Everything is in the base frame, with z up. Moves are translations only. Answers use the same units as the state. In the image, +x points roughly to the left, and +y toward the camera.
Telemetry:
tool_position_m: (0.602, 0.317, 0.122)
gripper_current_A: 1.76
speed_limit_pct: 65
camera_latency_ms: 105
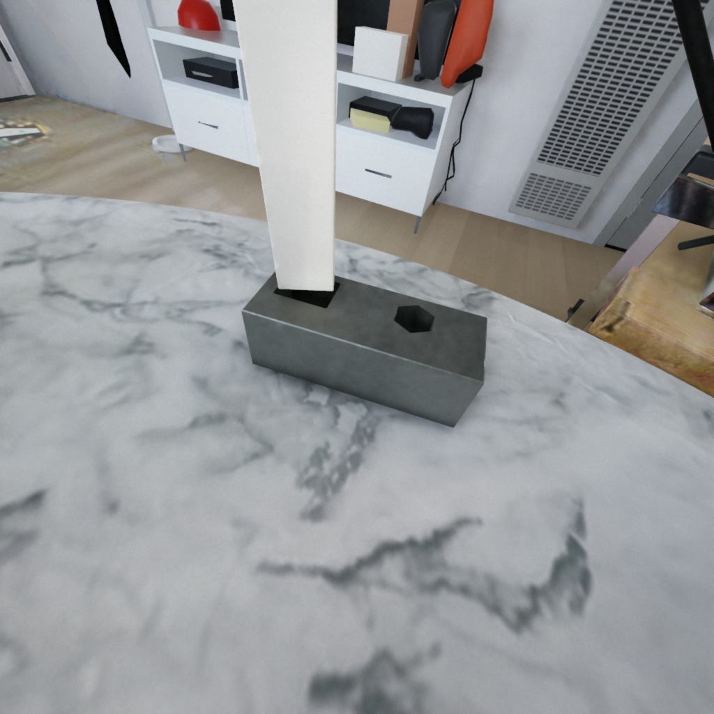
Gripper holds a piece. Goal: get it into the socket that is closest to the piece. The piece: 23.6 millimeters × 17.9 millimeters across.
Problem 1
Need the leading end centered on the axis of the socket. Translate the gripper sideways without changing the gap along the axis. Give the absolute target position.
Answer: (0.602, 0.321, 0.122)
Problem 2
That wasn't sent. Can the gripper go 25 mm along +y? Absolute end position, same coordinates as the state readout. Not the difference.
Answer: (0.602, 0.342, 0.122)
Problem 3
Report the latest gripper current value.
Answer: 1.76 A
